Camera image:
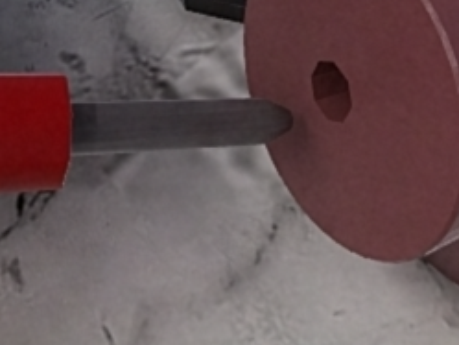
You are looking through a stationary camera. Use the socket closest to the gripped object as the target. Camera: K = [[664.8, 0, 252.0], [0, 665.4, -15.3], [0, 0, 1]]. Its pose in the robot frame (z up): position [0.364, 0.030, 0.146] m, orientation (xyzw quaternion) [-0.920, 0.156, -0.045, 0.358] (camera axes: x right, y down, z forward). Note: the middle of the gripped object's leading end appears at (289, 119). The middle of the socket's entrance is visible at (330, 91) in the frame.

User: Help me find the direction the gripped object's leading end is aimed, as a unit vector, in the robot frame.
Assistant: [0.92, -0.04, -0.38]

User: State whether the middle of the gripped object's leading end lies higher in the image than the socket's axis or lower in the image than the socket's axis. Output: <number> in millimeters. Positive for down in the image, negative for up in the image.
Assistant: 2.4
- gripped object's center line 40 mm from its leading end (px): (32, 130)

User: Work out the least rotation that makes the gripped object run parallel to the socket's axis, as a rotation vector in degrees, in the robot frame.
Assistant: [4, -4, 11]
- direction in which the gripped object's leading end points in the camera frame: [0.90, 0.05, 0.43]
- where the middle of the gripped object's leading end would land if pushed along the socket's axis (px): (312, 112)

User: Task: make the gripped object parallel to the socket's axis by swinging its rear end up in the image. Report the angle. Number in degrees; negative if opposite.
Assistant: -12.7

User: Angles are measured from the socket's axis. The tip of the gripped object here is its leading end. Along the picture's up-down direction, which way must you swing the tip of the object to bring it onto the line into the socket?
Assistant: Upward
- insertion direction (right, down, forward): [0.84, -0.15, 0.51]
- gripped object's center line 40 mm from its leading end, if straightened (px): (41, 196)
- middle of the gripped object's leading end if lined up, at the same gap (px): (307, 98)
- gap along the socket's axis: 4.6 mm
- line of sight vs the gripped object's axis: 61.1°

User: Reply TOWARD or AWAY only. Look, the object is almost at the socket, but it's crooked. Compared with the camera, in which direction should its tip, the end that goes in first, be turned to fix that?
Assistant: AWAY

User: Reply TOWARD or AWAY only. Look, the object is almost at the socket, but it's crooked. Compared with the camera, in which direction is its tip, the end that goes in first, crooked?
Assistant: TOWARD

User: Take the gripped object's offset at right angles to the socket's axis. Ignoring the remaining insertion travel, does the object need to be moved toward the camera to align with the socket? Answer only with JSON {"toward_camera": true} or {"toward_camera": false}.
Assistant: {"toward_camera": true}

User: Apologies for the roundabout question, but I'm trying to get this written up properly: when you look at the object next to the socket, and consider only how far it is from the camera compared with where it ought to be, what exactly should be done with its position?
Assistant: Move it closer to the camera
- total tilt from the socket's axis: 12.8°
